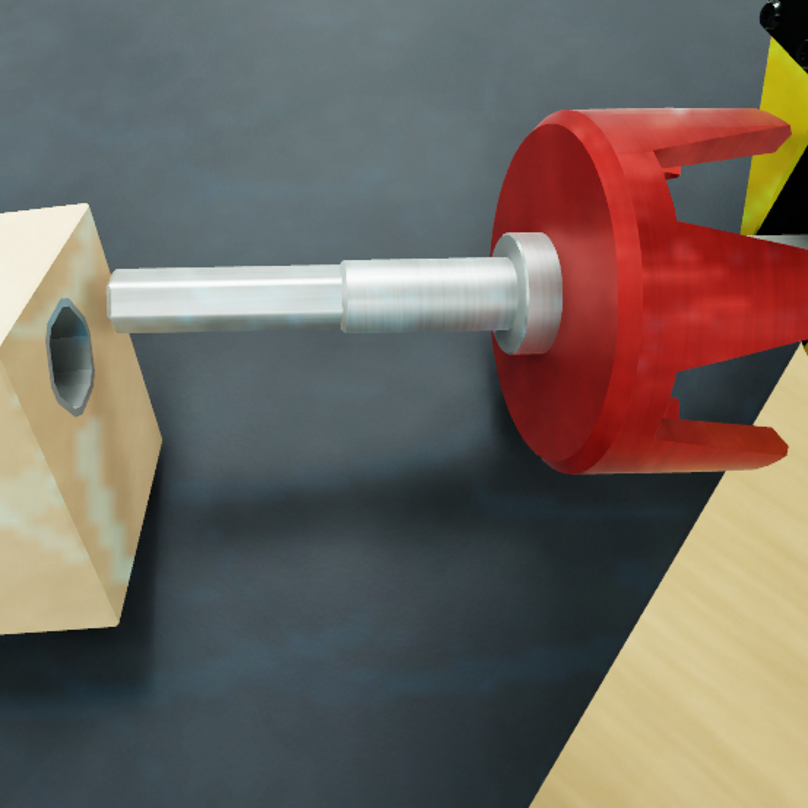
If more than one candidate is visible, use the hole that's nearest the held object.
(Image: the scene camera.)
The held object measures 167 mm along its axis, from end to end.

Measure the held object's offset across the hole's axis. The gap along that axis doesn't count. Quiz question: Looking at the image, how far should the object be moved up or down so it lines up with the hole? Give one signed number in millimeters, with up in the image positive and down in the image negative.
-8 mm
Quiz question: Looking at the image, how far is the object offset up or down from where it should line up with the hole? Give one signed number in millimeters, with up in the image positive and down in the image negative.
+8 mm
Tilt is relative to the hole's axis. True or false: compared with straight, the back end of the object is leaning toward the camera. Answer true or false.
false
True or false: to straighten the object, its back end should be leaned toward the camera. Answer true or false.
true
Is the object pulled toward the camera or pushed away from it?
pushed
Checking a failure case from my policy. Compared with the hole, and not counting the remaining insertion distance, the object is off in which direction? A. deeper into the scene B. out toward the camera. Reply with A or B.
A
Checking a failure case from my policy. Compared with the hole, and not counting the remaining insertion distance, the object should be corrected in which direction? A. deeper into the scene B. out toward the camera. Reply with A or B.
B
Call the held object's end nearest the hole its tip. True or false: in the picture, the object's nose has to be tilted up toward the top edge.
False
